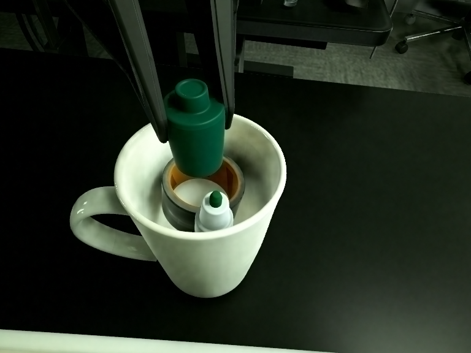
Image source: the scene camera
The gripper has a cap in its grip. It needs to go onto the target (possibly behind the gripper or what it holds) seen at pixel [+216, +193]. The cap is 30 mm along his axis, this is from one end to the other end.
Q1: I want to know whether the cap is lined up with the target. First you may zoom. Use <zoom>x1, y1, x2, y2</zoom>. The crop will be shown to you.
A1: <zoom>120, 60, 290, 230</zoom>
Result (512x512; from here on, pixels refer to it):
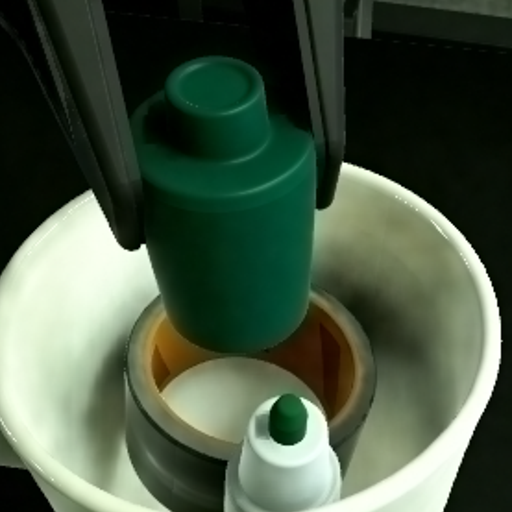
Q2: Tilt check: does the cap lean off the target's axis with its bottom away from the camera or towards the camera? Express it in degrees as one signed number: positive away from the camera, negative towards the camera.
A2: -1
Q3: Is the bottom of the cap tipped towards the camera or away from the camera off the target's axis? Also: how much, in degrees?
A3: towards, 1 degree
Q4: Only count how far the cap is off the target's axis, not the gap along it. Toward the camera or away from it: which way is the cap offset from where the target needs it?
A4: Away
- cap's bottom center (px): (237, 300)
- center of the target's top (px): (288, 402)
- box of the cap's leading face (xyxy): [164, 249, 309, 357]
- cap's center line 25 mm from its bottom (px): (222, 128)
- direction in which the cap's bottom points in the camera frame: [-0.03, 0.64, 0.77]
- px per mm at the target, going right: 7.7
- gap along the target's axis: 17.8 mm
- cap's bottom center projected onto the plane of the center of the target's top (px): (243, 390)
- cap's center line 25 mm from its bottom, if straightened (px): (226, 130)
